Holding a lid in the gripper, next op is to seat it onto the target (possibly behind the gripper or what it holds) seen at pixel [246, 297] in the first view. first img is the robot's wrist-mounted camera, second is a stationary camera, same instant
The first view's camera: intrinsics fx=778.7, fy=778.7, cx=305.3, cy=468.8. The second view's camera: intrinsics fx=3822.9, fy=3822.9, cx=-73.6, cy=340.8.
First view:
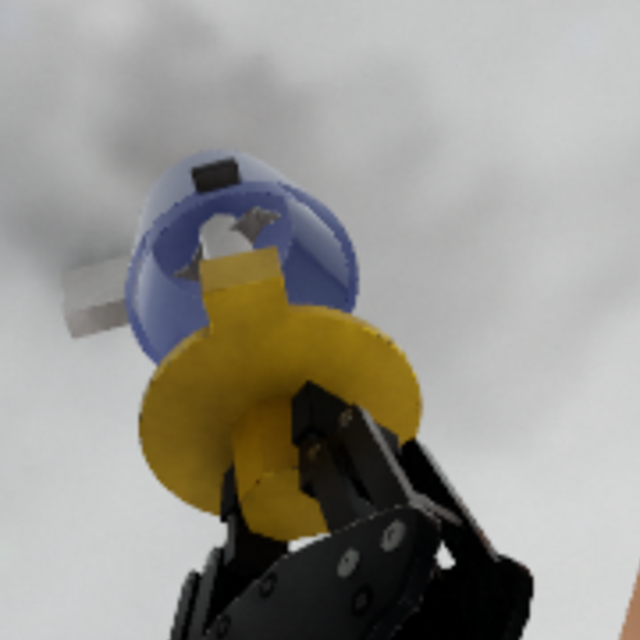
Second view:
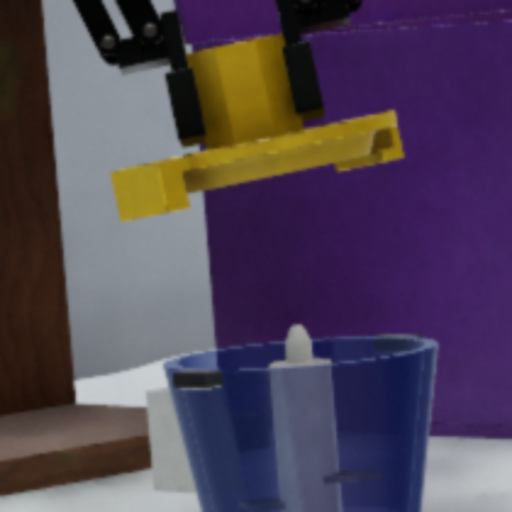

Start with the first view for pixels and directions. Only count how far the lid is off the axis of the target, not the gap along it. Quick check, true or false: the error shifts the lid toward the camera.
False
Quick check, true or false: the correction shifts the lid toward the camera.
True
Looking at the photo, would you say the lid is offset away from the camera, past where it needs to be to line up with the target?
Yes
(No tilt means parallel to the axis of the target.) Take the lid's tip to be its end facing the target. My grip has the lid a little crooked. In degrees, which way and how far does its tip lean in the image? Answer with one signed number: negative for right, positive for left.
-7°
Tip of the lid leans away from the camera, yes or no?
No
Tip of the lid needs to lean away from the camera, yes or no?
Yes
